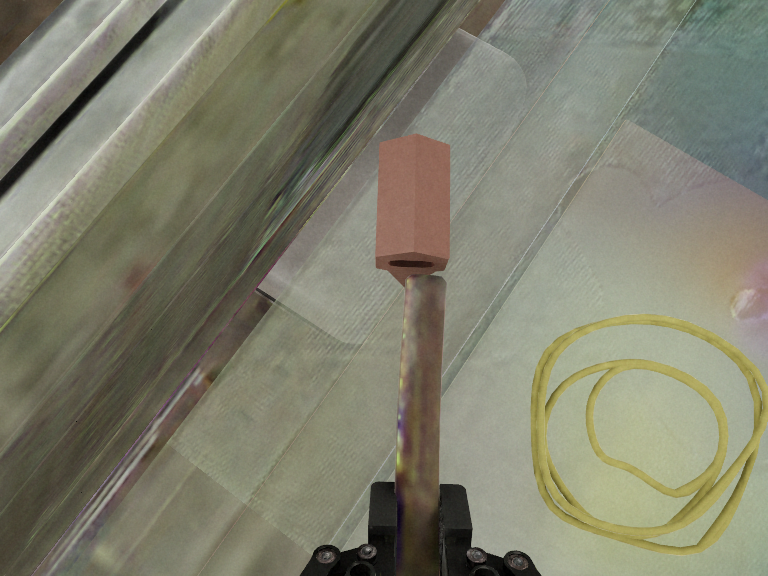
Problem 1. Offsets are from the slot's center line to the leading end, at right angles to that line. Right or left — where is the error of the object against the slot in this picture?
Right
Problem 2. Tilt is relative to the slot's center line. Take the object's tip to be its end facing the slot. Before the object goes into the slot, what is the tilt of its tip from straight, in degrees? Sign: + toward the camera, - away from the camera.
+3°
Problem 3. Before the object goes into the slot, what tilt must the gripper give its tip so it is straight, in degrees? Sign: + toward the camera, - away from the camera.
-3°
